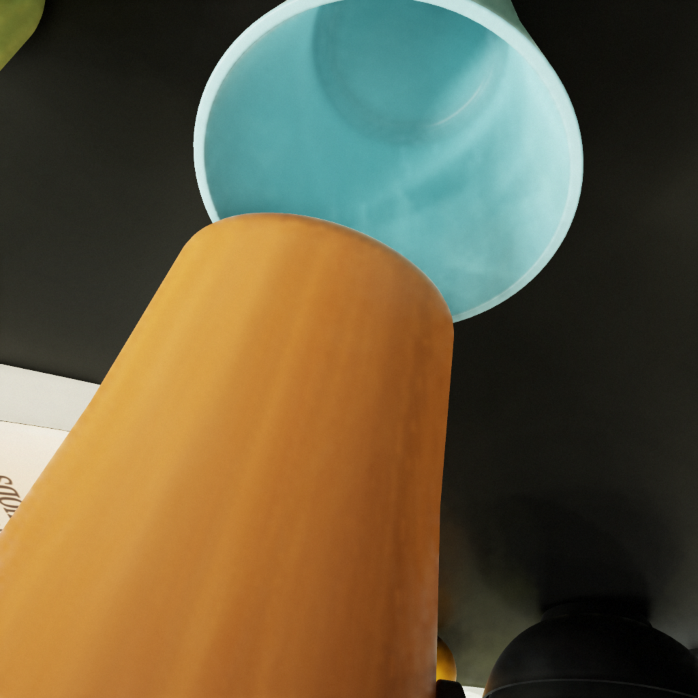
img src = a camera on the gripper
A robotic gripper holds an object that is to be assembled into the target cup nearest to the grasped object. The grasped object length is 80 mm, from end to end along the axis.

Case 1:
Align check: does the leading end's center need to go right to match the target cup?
Yes

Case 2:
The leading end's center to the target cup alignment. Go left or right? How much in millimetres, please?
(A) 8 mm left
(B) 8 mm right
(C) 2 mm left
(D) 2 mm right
B

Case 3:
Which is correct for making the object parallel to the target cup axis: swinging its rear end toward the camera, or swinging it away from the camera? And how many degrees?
Toward, 16 degrees

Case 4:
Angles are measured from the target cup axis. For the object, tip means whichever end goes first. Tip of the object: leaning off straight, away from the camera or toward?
Toward

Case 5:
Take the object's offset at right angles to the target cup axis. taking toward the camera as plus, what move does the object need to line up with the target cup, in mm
+20 mm

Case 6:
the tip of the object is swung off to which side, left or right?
right

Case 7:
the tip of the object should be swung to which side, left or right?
left

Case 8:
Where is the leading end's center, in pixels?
[320, 294]

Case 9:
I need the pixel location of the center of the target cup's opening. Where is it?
[379, 196]

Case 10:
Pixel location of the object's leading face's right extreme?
[443, 329]

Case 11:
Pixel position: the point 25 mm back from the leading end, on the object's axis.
[287, 397]

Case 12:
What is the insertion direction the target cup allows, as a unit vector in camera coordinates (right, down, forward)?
[0.14, -0.73, 0.67]

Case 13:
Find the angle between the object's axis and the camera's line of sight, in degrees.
60 degrees

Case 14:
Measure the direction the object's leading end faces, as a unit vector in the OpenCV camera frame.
[0.24, -0.87, 0.44]

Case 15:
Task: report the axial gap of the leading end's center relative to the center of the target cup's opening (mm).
11 mm

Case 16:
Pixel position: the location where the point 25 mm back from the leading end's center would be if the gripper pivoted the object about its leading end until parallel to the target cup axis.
[297, 382]

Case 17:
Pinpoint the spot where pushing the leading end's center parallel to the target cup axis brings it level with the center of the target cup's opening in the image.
[328, 261]
